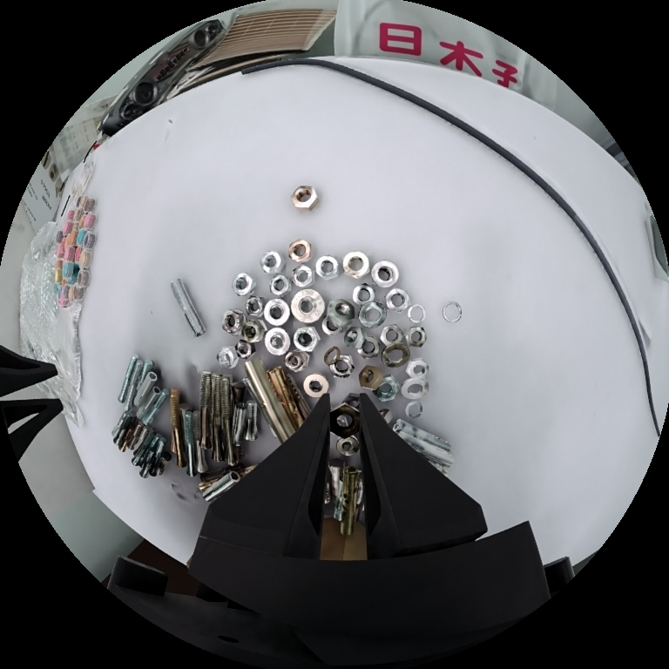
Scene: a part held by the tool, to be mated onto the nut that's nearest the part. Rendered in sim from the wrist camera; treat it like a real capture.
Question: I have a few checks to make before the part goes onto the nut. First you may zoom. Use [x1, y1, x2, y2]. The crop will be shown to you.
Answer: [300, 350, 400, 450]
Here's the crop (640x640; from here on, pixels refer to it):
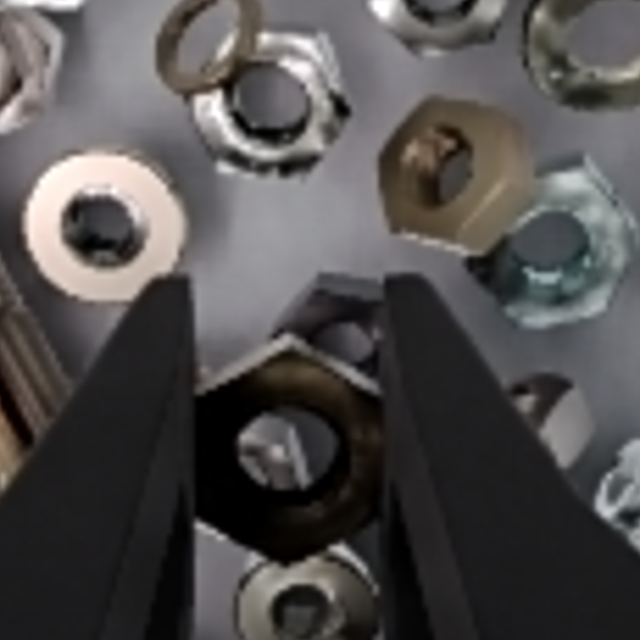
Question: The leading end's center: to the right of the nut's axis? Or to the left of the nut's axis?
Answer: Left
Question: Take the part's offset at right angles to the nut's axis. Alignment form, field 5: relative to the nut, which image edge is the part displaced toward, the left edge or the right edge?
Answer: Left edge
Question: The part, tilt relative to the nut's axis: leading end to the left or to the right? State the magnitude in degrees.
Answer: 4 deg left
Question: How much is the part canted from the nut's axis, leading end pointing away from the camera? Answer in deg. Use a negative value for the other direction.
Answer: 14
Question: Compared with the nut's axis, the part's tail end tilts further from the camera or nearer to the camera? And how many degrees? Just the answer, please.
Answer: 14 deg nearer
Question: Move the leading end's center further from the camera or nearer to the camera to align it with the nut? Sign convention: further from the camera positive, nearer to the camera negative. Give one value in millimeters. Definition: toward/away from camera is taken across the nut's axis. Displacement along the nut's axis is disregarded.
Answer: 5
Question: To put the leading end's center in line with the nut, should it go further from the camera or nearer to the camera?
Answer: Further
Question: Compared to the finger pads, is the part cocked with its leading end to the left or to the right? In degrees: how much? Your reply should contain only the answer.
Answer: 1 deg left
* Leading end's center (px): (286, 440)
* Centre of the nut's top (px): (341, 356)
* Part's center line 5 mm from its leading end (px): (288, 454)
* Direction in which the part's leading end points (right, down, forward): [0.02, 0.14, 0.99]
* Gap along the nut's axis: 30 mm
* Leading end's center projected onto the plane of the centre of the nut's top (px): (313, 305)
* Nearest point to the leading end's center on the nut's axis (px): (322, 500)
